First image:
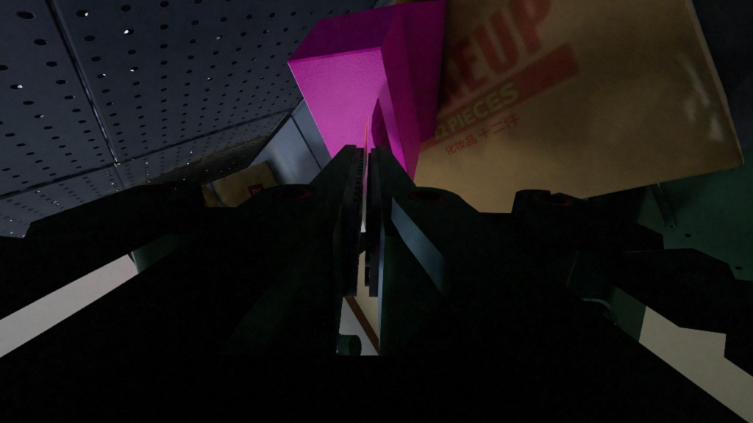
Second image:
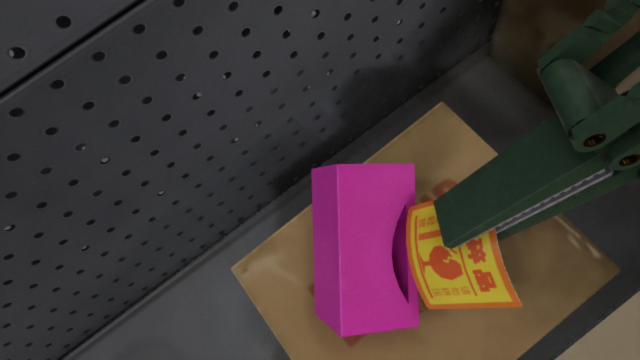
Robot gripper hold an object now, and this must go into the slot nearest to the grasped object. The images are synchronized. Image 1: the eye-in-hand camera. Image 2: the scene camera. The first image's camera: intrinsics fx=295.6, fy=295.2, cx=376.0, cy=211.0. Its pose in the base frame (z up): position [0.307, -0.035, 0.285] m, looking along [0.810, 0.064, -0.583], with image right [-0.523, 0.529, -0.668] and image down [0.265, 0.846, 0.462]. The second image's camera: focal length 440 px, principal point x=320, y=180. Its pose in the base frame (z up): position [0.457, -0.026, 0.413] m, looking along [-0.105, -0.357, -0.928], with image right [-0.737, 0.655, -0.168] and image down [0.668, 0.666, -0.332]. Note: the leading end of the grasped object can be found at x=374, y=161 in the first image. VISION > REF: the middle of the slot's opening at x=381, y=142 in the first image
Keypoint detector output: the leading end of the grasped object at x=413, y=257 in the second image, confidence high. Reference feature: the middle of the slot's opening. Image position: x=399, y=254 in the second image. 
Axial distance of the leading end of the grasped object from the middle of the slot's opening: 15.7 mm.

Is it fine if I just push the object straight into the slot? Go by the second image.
Not yet. Tilt the object's tail end 17 degrees down in the image and 12 degrees towards the camera, pivoting on its leading end. Then slide it straight in.
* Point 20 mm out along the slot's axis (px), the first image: x=373, y=168
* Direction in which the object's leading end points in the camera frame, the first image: [-0.01, -0.61, 0.79]
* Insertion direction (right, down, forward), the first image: [0.22, -0.79, 0.57]
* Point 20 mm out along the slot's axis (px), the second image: x=418, y=259
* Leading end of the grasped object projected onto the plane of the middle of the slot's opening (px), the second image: x=398, y=253
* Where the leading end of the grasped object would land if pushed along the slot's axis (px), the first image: x=380, y=142
